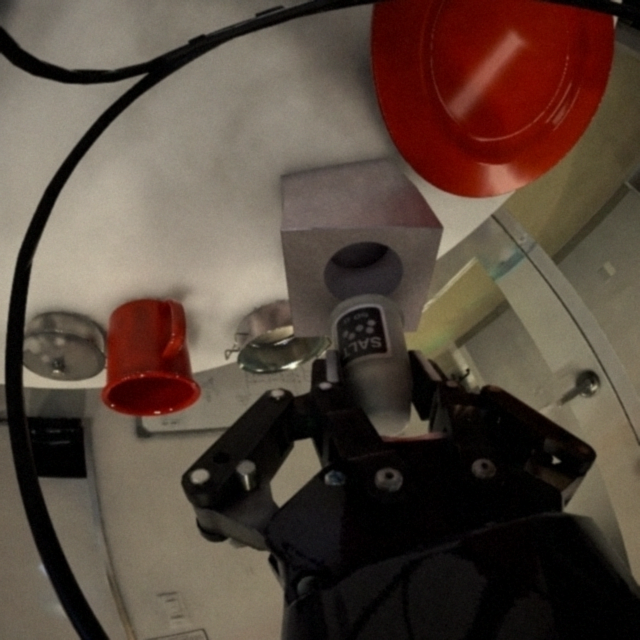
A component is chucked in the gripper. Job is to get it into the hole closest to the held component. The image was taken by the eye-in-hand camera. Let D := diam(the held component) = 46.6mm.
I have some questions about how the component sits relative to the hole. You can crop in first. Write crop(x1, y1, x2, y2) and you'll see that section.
crop(220, 220, 490, 490)
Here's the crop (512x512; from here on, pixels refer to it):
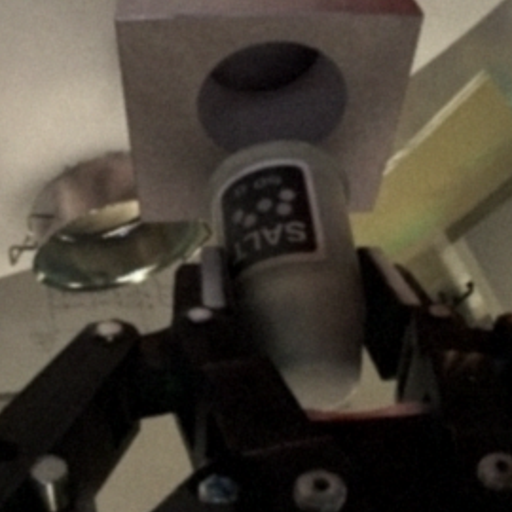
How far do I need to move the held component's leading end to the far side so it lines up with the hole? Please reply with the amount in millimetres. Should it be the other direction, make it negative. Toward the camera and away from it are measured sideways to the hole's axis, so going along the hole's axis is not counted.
-22.7
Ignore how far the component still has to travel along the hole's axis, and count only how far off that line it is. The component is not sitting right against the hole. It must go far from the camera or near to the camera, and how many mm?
Near to the camera, by 22.7 mm.
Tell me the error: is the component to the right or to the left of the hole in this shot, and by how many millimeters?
To the left, 4.1 millimeters
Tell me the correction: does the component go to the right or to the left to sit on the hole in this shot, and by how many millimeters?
To the right, 4.1 millimeters
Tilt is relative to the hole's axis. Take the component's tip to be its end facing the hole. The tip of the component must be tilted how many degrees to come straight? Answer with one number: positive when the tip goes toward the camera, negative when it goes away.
+5°
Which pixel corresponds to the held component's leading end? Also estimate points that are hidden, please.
[276, 195]
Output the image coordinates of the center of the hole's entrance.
[273, 105]
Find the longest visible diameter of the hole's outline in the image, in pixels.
152
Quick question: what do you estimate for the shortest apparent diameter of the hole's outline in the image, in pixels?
117
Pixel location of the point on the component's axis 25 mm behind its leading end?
[286, 253]
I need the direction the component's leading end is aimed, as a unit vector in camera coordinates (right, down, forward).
[-0.01, -0.67, 0.74]
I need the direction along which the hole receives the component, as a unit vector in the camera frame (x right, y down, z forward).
[-0.03, -0.73, 0.68]
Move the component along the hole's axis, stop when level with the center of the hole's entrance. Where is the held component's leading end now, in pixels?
[270, 158]
